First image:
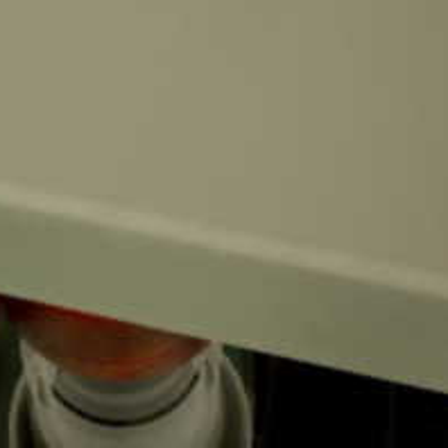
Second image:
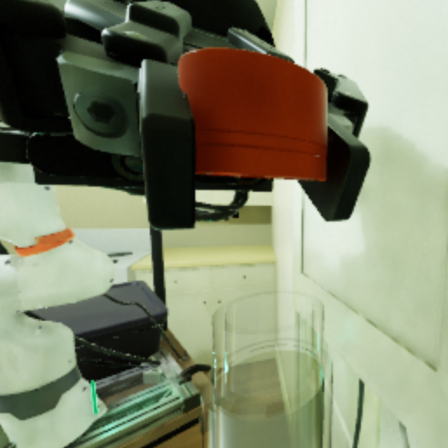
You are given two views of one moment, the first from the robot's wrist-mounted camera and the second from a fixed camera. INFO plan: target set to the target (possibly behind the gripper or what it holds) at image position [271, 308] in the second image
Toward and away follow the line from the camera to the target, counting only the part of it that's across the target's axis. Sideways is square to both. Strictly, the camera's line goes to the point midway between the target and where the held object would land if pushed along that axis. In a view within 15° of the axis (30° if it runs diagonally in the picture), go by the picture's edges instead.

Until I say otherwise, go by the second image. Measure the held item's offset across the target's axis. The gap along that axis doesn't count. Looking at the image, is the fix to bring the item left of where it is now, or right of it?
The fix is to bring it right.
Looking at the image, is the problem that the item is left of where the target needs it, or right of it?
It's left of it.
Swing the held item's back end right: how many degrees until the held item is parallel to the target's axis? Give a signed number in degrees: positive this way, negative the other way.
0.2
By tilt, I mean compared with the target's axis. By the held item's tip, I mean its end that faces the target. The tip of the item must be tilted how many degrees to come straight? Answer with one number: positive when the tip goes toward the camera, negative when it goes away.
+1.5°
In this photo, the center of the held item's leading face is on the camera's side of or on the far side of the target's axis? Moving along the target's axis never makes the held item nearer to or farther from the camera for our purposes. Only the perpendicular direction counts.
far side
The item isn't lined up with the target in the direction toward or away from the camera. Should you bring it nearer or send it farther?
Nearer
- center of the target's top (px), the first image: [117, 305]
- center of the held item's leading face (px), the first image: [118, 259]
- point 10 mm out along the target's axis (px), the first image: [114, 284]
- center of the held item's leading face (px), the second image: [261, 177]
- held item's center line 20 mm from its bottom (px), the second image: [259, 91]
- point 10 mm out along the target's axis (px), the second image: [271, 270]
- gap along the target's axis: 32.7 mm
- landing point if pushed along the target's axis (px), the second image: [262, 304]
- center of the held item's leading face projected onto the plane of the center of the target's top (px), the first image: [125, 332]
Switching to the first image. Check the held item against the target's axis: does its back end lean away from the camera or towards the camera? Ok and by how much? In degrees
away, 1.4 deg
